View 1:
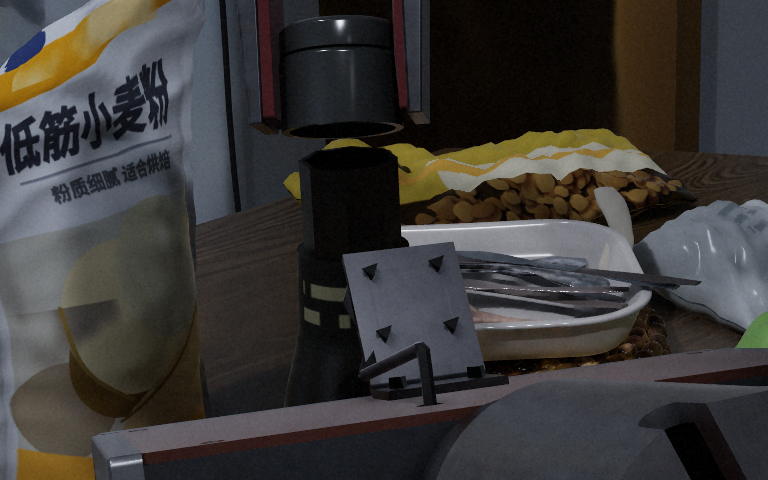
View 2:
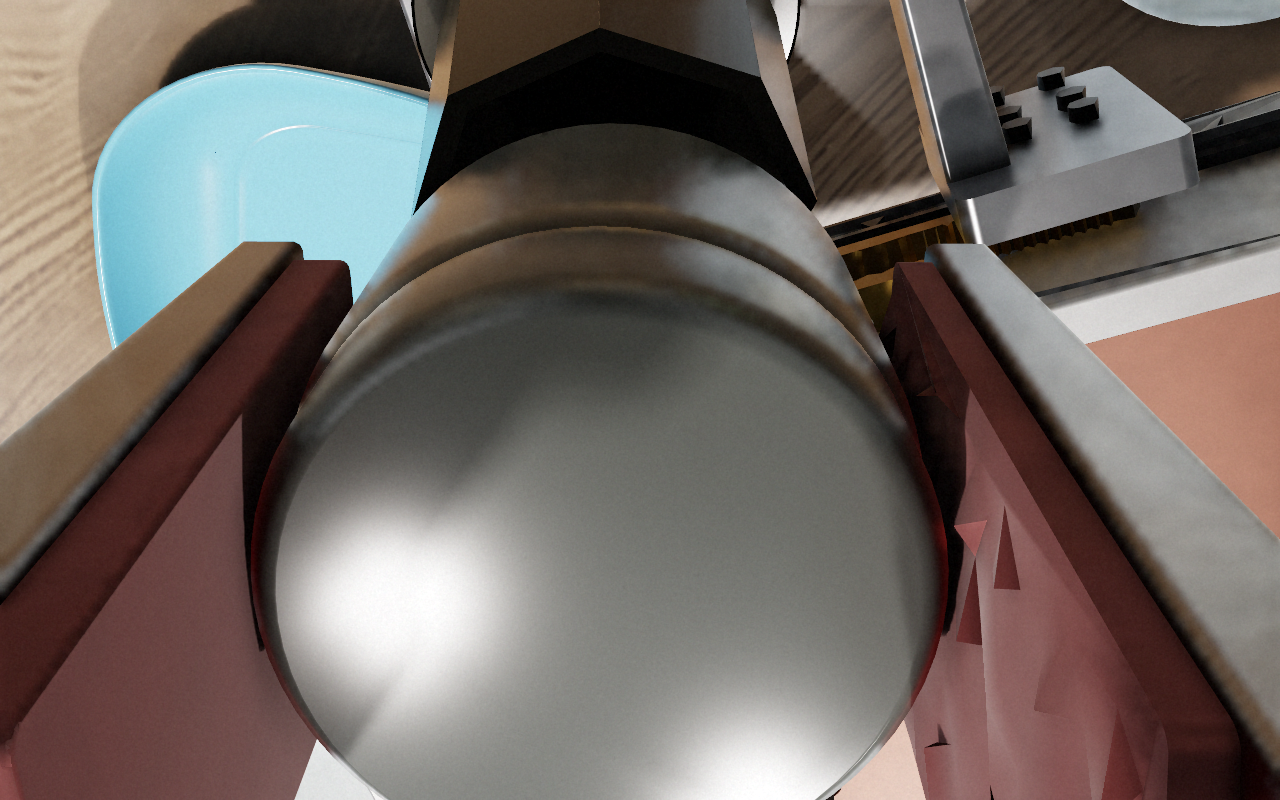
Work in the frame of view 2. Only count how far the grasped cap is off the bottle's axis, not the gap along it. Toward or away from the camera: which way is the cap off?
Away from the camera
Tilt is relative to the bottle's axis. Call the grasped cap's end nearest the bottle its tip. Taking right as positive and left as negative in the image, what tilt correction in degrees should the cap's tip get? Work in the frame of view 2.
-2°
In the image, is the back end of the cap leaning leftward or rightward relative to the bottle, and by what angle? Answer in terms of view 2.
Leftward, 2°
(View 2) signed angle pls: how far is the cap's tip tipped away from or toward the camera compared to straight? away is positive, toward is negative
+22°
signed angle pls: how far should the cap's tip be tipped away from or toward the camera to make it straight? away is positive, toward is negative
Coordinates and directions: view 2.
-22°
